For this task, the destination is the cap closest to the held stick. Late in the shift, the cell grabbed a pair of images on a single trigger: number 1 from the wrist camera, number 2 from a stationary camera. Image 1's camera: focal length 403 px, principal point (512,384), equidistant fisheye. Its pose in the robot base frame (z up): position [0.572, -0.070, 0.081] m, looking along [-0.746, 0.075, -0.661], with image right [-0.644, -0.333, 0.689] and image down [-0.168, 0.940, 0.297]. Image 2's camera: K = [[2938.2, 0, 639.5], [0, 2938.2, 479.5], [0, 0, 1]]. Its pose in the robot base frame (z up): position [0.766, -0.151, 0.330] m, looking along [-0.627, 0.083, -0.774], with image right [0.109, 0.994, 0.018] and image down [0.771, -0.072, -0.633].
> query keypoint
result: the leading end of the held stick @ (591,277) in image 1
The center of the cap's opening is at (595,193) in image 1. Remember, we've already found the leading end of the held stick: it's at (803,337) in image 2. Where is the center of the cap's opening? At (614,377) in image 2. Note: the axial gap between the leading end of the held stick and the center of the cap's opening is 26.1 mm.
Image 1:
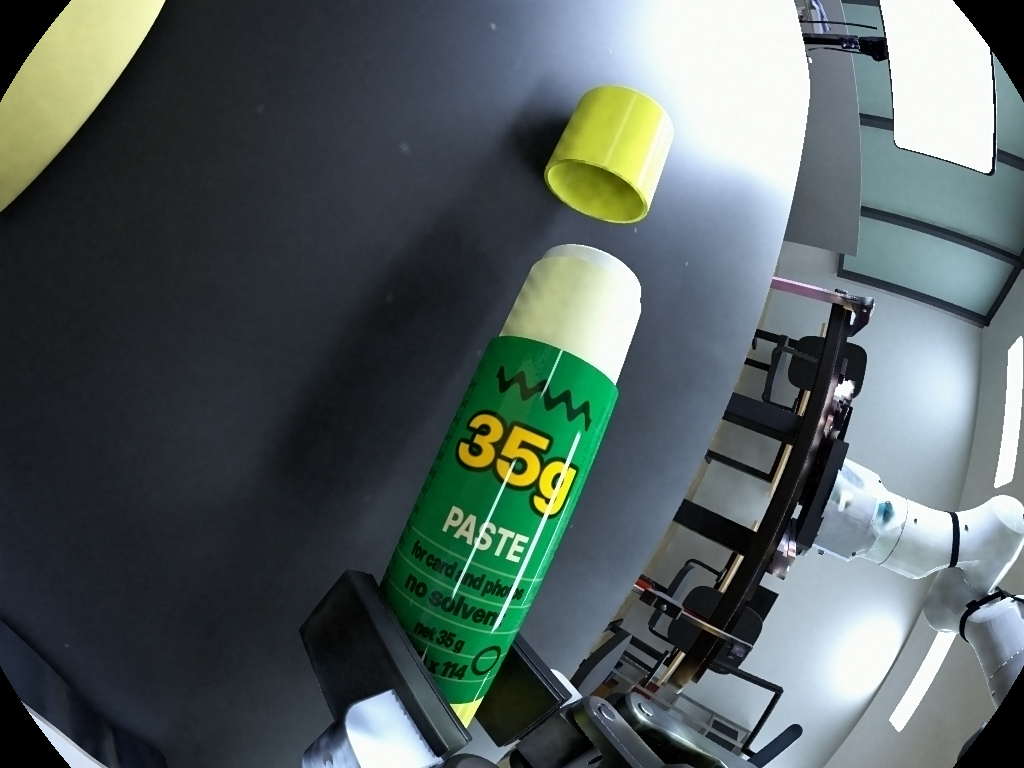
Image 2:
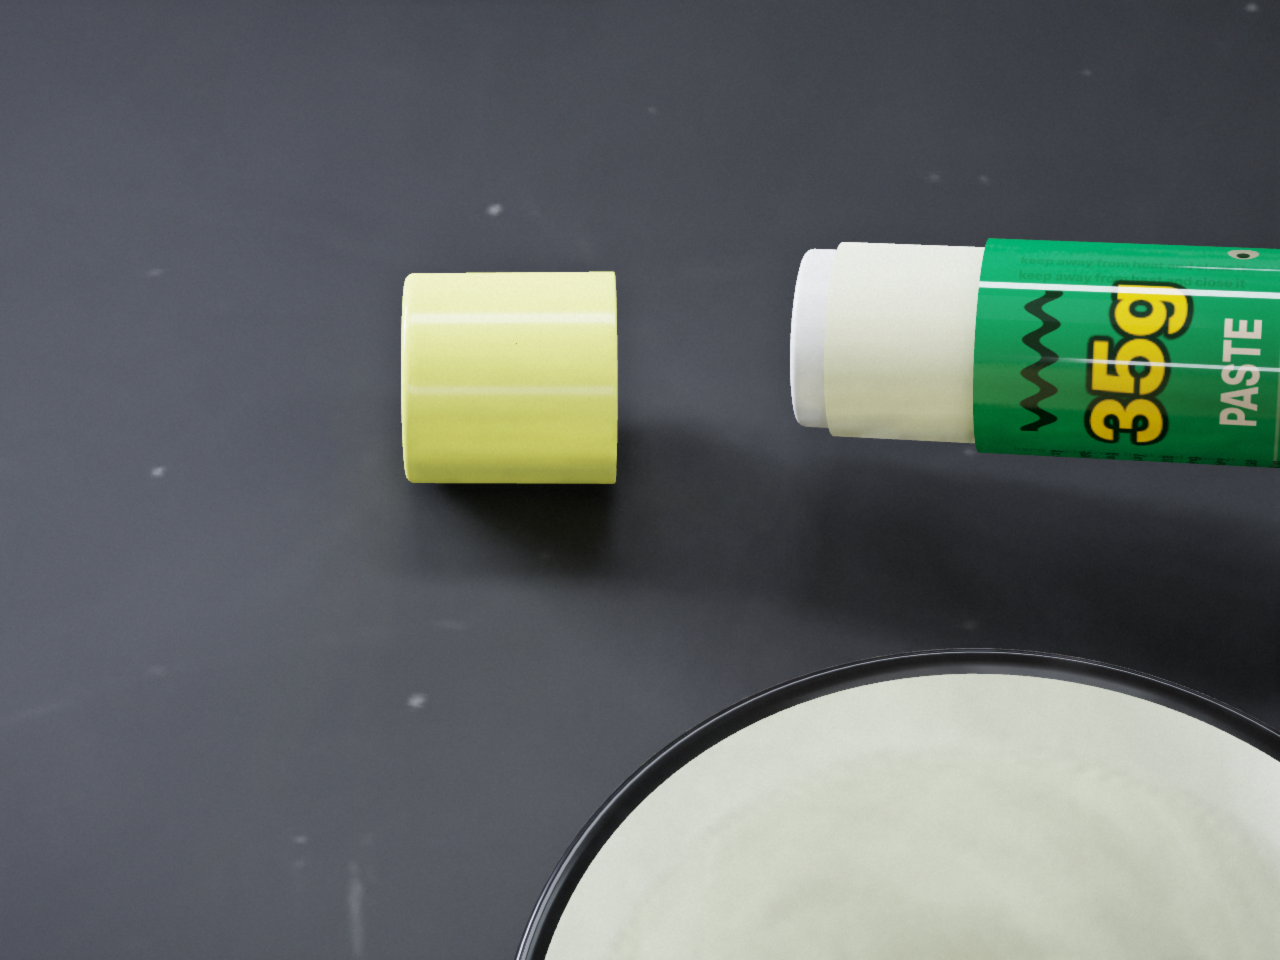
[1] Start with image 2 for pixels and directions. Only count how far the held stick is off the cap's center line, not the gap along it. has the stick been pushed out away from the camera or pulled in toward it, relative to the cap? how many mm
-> pulled in toward the camera, 10 mm

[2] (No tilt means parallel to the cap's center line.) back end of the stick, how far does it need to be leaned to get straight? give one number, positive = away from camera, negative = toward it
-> +14°
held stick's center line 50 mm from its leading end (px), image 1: (505,480)
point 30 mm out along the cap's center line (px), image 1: (554,289)
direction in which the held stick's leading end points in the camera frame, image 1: [0.40, -0.89, 0.23]
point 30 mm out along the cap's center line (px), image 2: (824,377)
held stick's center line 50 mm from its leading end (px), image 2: (1166,353)
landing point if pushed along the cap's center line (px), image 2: (616,337)
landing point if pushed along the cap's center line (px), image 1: (626,189)

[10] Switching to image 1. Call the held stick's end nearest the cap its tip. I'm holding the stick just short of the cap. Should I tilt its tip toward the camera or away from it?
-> Toward the camera.

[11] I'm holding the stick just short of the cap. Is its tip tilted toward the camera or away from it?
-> Away from the camera.
